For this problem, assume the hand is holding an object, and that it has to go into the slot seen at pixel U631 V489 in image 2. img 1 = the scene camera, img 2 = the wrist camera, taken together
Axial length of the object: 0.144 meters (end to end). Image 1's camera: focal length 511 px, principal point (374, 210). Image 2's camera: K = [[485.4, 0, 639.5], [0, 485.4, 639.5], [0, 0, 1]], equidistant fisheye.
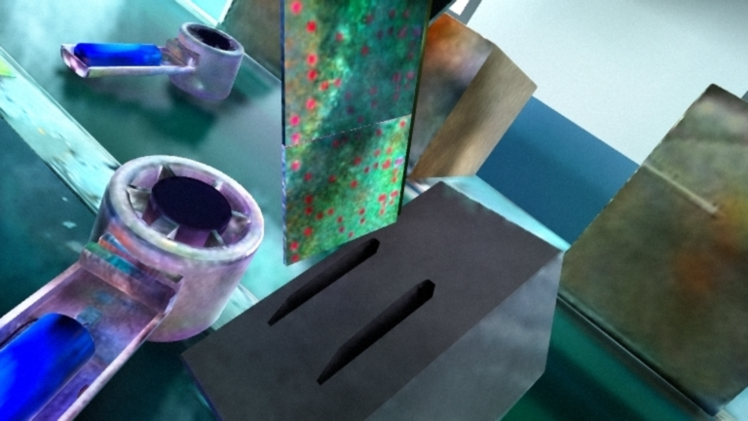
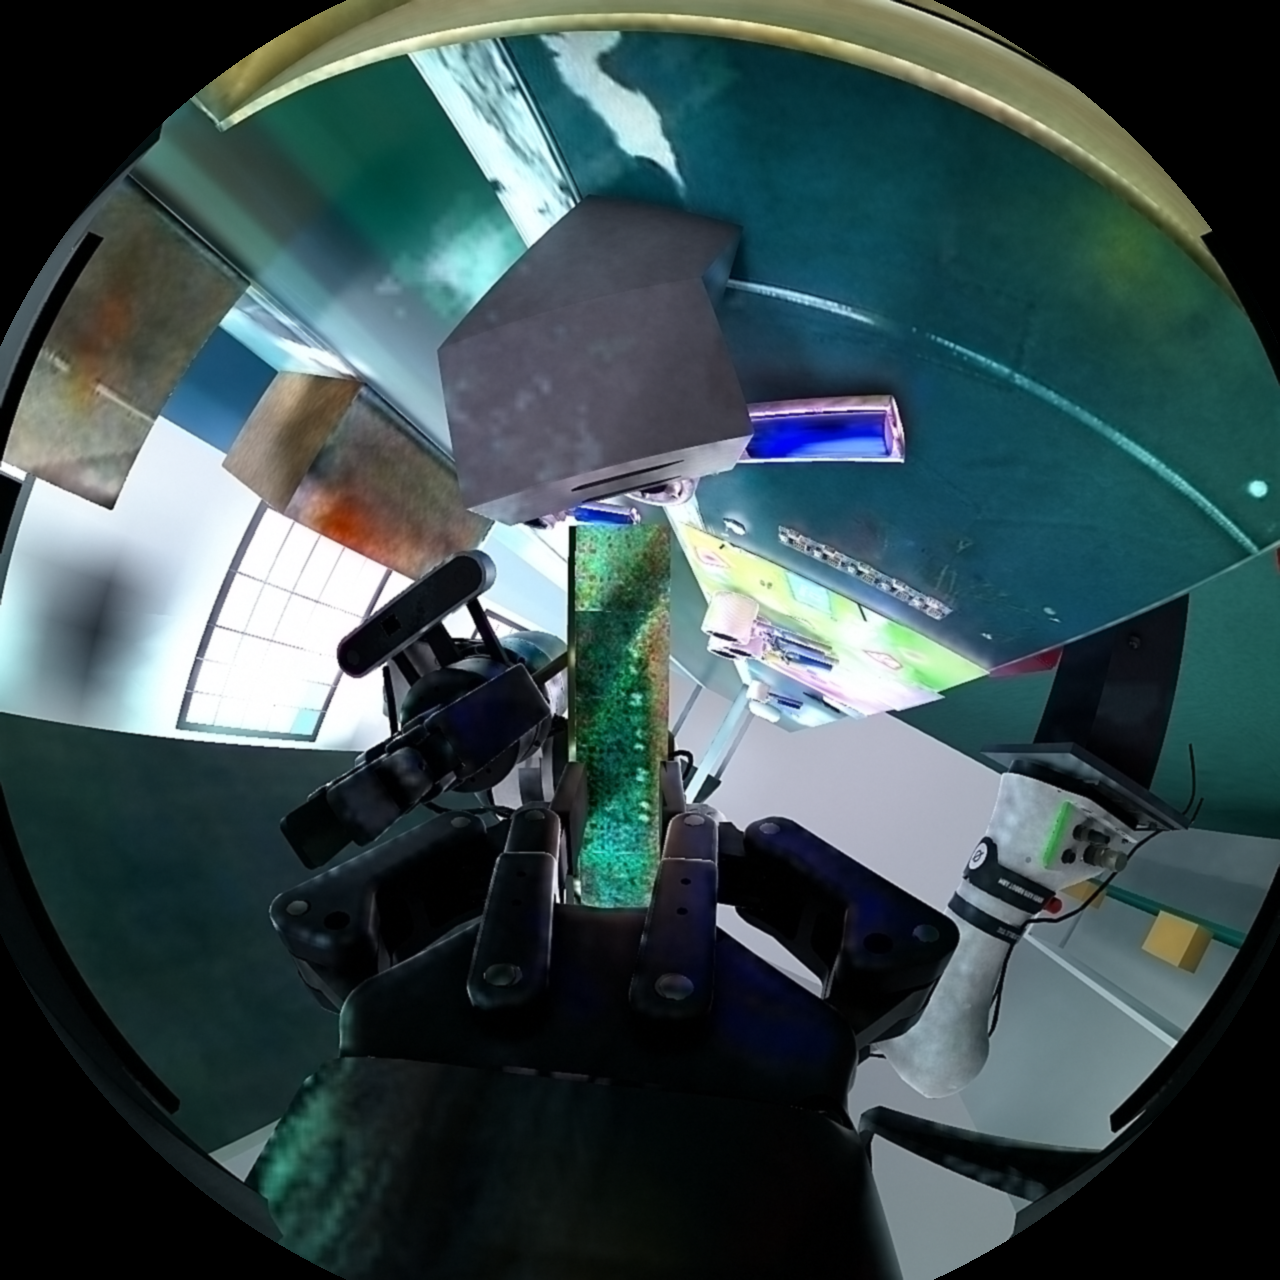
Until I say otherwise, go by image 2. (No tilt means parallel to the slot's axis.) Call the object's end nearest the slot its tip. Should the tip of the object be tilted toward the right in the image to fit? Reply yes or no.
no
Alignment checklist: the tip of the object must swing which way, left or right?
left
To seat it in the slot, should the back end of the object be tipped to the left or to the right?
right
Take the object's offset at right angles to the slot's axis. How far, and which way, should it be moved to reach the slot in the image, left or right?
6.8 mm right
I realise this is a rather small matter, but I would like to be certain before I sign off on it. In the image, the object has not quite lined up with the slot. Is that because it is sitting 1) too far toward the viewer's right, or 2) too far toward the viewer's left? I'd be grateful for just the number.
2
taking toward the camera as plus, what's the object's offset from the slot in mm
+2.6 mm
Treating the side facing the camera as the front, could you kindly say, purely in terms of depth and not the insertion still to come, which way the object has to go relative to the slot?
Toward the back
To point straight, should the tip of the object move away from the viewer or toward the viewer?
toward
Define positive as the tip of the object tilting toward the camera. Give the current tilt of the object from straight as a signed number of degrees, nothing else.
-3
